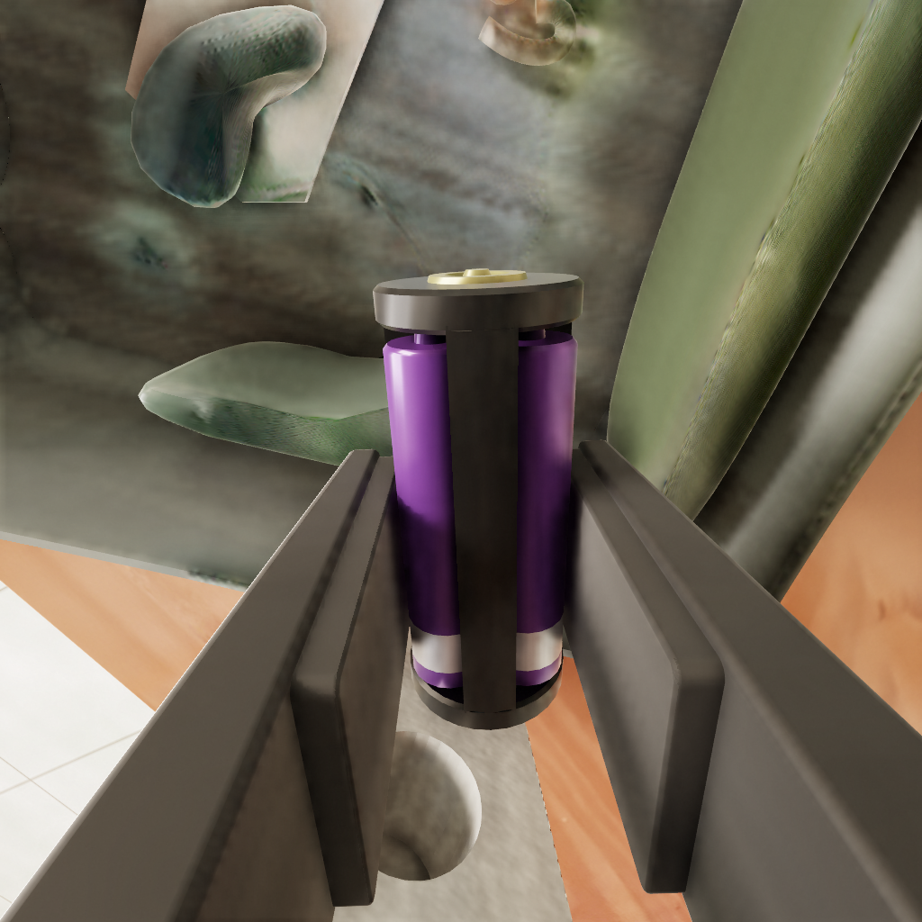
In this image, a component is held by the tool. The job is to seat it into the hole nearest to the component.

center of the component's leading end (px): (486, 666)
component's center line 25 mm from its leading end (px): (482, 515)
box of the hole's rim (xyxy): [338, 731, 481, 881]
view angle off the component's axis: 45°
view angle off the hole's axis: 35°
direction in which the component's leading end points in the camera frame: [0.04, 0.92, 0.40]
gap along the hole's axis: 31.5 mm
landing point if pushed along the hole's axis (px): (432, 803)
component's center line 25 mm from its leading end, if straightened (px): (543, 522)
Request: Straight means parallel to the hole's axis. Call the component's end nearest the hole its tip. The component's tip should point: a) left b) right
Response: a
